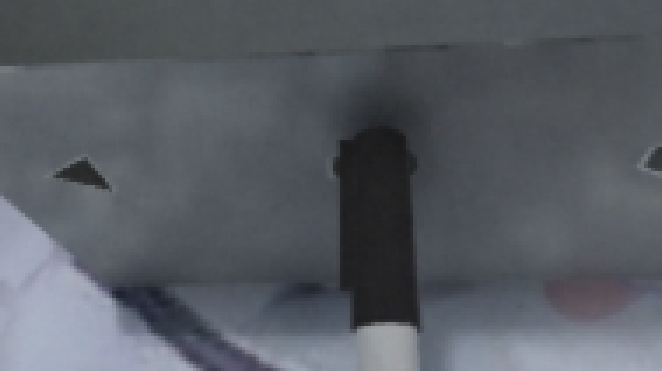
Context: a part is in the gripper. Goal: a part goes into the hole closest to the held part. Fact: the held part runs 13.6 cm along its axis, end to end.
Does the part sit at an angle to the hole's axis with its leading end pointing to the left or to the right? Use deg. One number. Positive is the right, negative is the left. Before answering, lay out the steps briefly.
Leading end at (373, 139)
30 mm back along its center line: (379, 304)
If it were straight, that would be at (375, 298)
The difference has a component of 3.7 px to the right
At about 6.52 px/mm, that's 3.7 / 6.52 = 0.6 mm
Its rear end leans asin(0.6 / 30) = 1° that way, so its leading end points to the left
So: -1

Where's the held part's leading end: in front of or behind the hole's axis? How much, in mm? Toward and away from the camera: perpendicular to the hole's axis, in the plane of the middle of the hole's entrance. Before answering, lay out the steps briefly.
Leading end at (373, 139), hole at (374, 166)
Gap along the axis ≈ 1.9 mm
Pushed straight in, it lands at (373, 131)
Its miss has a component of 35.1 px toward the viewer
Scale that way ≈ 3.19 px/mm
Offset = 35.1 / 3.19 = 11.0 mm
So: In front, 11.0 mm

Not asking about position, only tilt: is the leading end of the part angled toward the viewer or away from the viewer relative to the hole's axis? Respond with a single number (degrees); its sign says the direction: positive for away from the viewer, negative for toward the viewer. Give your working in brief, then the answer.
Leading end at (373, 139)
30 mm back along its center line: (379, 304)
If it were straight, that would be at (375, 298)
The difference has a component of 7.4 px away from the viewer
At about 2.32 px/mm, that's 7.4 / 2.32 = 3.2 mm
Its rear end leans asin(3.2 / 30) = 6° that way, so its leading end points toward the viewer
So: -6

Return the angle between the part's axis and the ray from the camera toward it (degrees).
58°

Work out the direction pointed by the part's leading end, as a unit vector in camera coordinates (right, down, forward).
[0.00, -0.92, 0.39]
